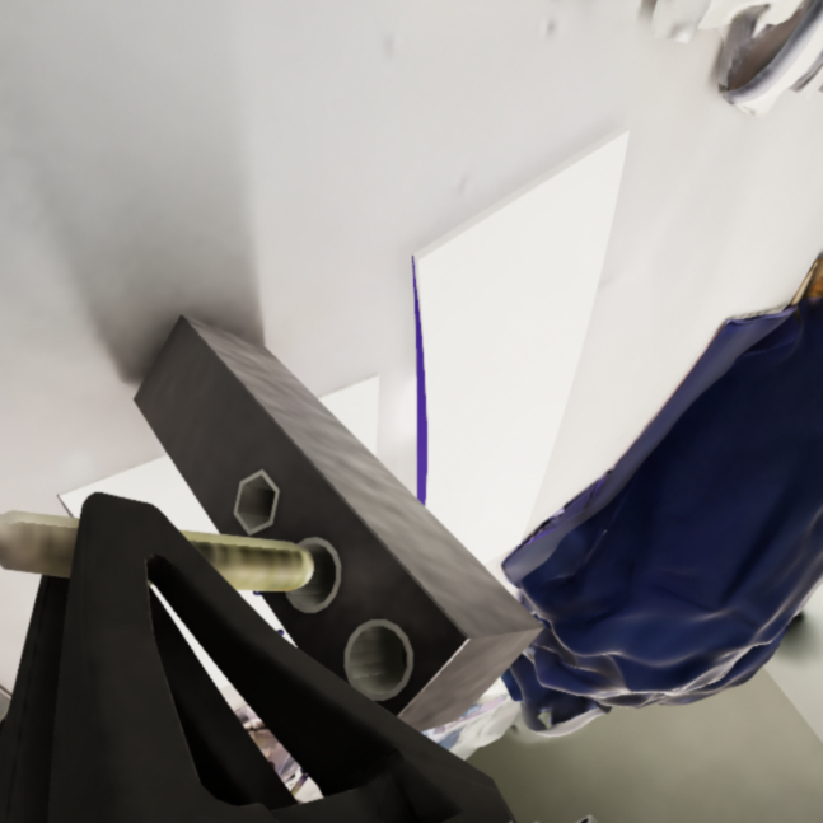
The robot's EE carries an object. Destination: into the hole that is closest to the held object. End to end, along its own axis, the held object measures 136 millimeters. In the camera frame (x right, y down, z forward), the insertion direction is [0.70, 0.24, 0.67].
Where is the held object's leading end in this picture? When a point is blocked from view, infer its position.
(302, 567)
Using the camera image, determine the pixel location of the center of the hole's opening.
(311, 575)
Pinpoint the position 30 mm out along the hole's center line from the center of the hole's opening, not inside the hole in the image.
(213, 568)
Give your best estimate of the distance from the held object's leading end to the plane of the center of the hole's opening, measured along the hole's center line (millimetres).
5.7 mm
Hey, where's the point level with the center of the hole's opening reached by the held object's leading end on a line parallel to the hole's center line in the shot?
(318, 568)
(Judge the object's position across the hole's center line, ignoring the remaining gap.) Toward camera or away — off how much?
2.2 mm toward the camera.
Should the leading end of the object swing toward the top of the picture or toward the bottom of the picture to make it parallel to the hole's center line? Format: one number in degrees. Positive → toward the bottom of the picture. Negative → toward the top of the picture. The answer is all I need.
0
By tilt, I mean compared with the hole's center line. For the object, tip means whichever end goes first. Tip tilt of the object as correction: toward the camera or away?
As correction, the tip should be tilted 3° toward the camera.
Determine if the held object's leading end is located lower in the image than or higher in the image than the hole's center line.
higher
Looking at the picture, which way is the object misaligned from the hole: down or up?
Up
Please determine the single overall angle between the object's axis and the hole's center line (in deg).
3 deg
